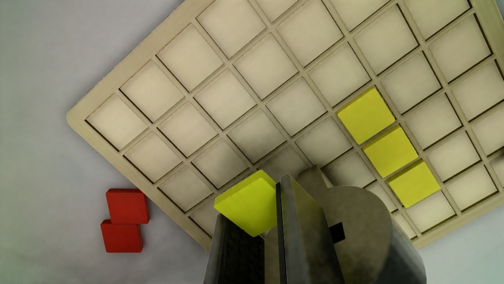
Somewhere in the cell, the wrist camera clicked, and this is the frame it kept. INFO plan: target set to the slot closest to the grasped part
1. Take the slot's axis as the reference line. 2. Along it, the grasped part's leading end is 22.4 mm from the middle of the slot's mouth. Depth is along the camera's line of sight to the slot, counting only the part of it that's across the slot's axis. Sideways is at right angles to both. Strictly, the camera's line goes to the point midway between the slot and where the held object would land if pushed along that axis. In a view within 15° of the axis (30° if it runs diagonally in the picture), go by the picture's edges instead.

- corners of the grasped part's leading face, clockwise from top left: (253, 228), (299, 204), (300, 213), (253, 238)
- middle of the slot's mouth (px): (313, 243)
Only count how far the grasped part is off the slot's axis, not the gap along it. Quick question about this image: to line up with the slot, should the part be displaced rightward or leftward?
It should be displaced rightward.
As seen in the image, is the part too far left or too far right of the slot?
Too far left
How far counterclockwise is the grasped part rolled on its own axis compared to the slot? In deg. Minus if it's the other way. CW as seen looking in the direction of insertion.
-1
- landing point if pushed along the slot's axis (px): (305, 253)
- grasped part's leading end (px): (275, 221)
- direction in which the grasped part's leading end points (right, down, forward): [0.65, 0.63, 0.43]
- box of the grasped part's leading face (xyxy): [253, 204, 300, 238]
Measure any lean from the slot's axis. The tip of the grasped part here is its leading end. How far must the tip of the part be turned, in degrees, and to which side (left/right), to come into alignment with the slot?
6 degrees, left
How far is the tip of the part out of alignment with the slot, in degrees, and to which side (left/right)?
6 degrees, right
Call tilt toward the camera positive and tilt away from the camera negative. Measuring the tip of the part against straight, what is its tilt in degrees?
-7°
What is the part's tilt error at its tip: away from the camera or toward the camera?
The tip is off by 7° away from the camera.
